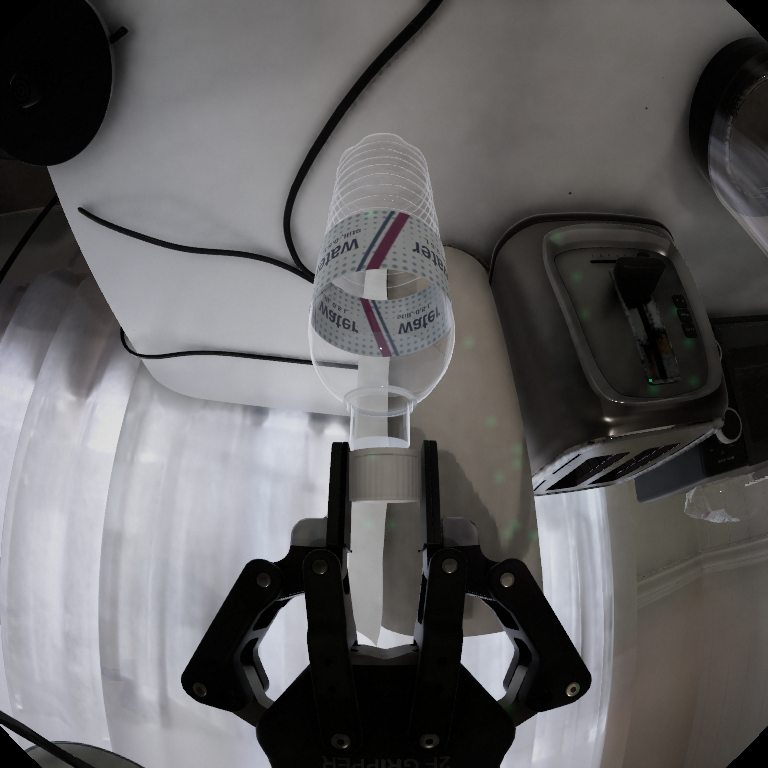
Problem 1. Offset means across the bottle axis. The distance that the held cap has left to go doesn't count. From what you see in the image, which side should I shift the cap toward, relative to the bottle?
The left

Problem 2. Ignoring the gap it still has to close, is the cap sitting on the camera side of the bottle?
No

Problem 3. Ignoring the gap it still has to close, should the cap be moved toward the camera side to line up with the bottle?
Yes

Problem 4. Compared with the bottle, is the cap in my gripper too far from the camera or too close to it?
It's too far from the camera.

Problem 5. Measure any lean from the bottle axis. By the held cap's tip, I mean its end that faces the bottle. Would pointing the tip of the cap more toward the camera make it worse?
Yes
